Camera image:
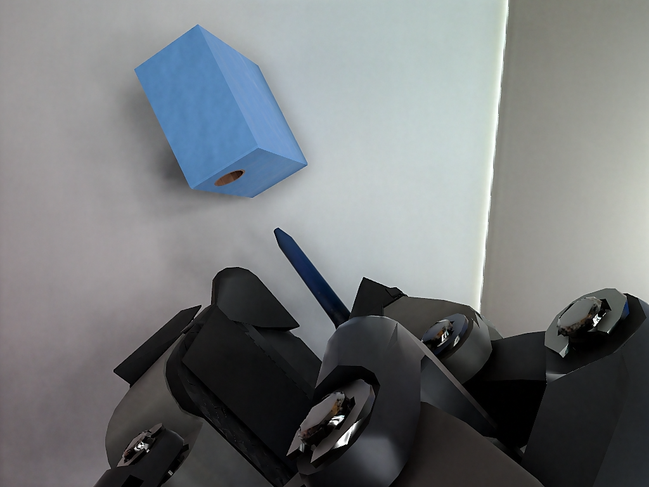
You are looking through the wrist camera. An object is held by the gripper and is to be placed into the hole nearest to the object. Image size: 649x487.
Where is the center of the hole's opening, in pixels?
(229, 177)
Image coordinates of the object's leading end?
(276, 229)
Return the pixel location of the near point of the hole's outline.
(227, 174)
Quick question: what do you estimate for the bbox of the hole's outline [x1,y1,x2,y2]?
[216, 170, 243, 185]
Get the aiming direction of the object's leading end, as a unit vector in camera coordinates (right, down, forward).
[-0.59, -0.76, 0.29]
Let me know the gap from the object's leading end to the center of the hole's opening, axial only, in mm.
16.7 mm
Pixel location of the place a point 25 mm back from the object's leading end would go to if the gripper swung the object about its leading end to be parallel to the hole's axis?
(322, 323)
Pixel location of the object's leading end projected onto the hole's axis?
(259, 238)
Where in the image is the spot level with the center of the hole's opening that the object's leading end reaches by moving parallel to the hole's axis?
(246, 169)
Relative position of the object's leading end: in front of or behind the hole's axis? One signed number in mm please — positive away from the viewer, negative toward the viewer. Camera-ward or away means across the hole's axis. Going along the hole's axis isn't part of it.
-0.2
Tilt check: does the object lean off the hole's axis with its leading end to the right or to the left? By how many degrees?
Left, 10°
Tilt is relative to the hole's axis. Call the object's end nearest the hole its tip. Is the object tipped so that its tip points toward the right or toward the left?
Its tip points toward the left.
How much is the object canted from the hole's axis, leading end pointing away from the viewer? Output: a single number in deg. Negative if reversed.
10
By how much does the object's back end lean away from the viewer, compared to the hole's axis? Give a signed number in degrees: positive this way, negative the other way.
-10
